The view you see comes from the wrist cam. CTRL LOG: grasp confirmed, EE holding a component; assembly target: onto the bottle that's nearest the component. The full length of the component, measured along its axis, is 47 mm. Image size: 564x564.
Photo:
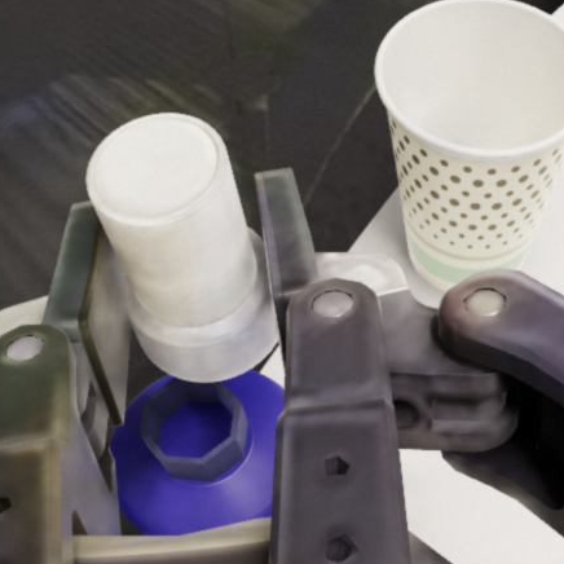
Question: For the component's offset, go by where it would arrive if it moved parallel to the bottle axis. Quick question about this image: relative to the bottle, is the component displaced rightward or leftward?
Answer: It's displaced rightward.
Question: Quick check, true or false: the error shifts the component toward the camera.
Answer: False
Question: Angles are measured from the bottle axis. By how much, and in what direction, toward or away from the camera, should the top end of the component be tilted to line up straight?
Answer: 3° away from the camera
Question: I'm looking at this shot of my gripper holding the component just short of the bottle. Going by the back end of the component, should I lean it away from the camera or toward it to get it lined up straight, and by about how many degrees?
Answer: Away from the camera, 3°
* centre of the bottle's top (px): [189, 418]
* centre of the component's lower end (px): [210, 316]
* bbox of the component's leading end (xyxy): [137, 254, 285, 383]
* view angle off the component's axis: 30 degrees
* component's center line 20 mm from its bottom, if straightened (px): [189, 257]
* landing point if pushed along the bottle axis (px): [234, 385]
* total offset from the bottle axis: 12.6 mm
